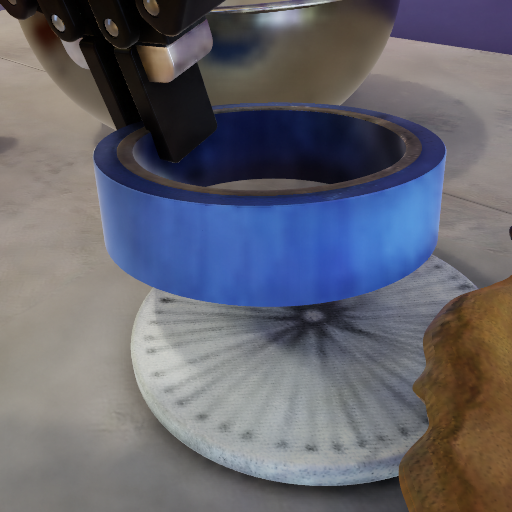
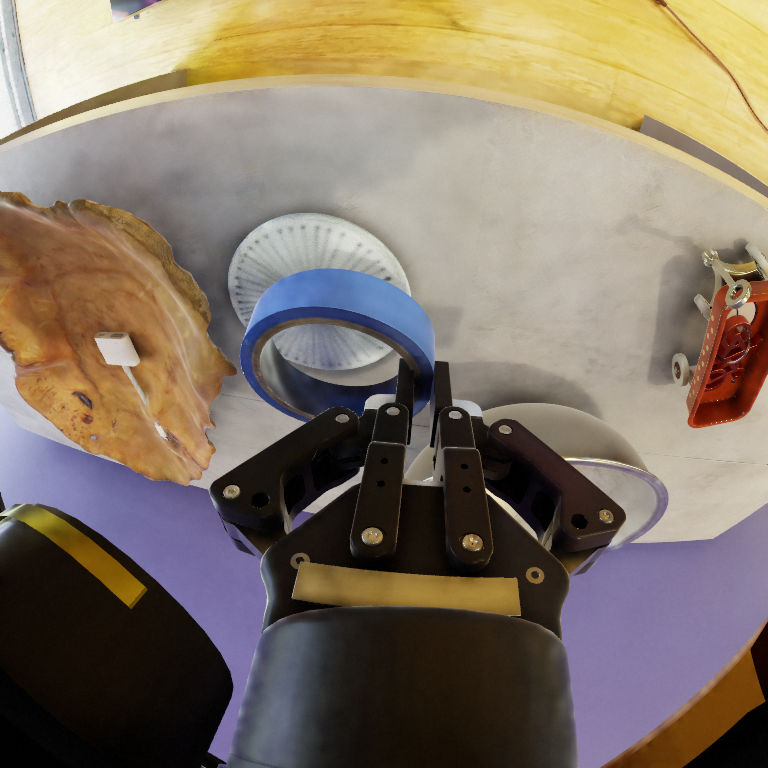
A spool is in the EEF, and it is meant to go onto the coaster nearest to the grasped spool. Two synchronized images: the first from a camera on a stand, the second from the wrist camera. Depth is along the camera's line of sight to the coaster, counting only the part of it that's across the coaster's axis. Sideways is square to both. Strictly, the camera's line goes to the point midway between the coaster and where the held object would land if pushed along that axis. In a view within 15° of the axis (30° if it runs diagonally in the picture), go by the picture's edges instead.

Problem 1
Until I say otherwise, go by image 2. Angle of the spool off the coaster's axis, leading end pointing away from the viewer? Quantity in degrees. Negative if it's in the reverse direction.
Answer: -4

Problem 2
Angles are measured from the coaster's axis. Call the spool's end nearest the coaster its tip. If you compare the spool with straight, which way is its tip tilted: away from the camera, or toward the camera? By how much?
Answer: Toward the camera, 4 degrees

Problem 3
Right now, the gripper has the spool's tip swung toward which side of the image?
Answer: Left
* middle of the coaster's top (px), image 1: (313, 316)
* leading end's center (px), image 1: (270, 222)
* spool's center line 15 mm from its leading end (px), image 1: (269, 173)
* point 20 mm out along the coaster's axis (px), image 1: (314, 257)
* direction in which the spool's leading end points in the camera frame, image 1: [0.02, 0.89, 0.45]
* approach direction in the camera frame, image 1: [0.04, 0.84, 0.54]
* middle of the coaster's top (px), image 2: (314, 304)
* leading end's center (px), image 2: (341, 342)
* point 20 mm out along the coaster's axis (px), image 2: (304, 328)
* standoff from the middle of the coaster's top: 21.8 mm
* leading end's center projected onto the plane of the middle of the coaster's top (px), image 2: (350, 315)
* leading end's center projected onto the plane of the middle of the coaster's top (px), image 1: (271, 283)
